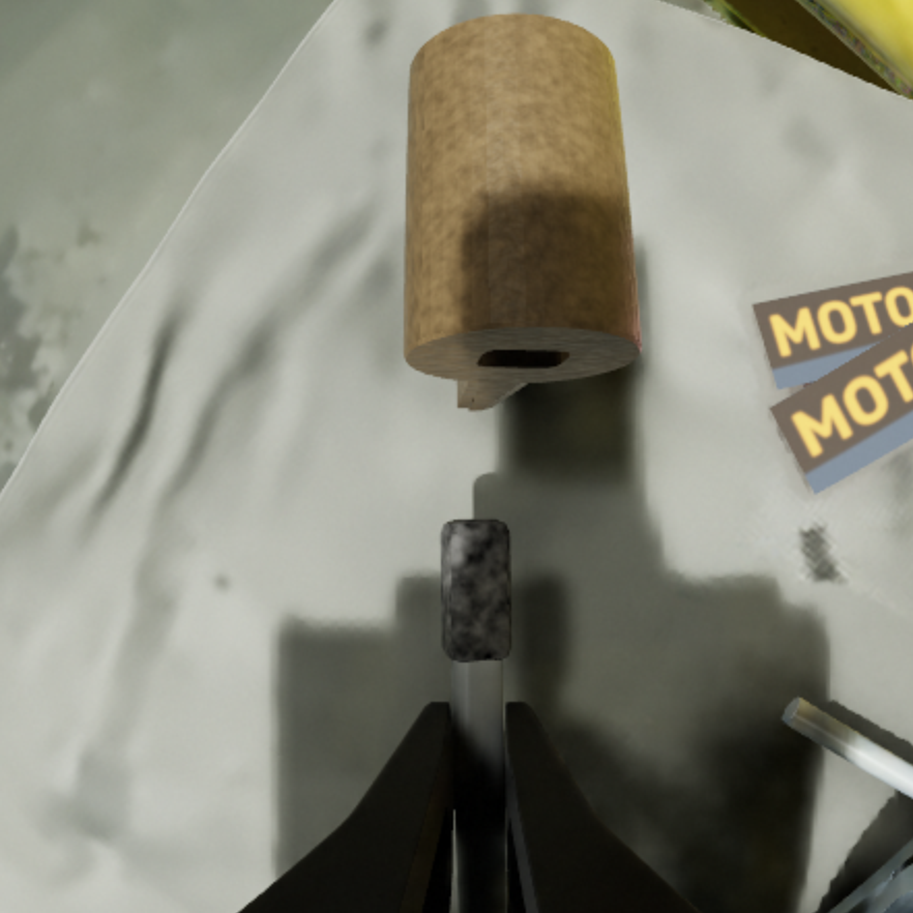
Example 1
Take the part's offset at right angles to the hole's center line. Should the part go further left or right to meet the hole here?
right

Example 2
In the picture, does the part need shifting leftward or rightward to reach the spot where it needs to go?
It needs shifting rightward.

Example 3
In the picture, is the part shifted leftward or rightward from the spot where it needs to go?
It's shifted leftward.

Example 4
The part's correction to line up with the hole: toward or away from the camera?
Toward
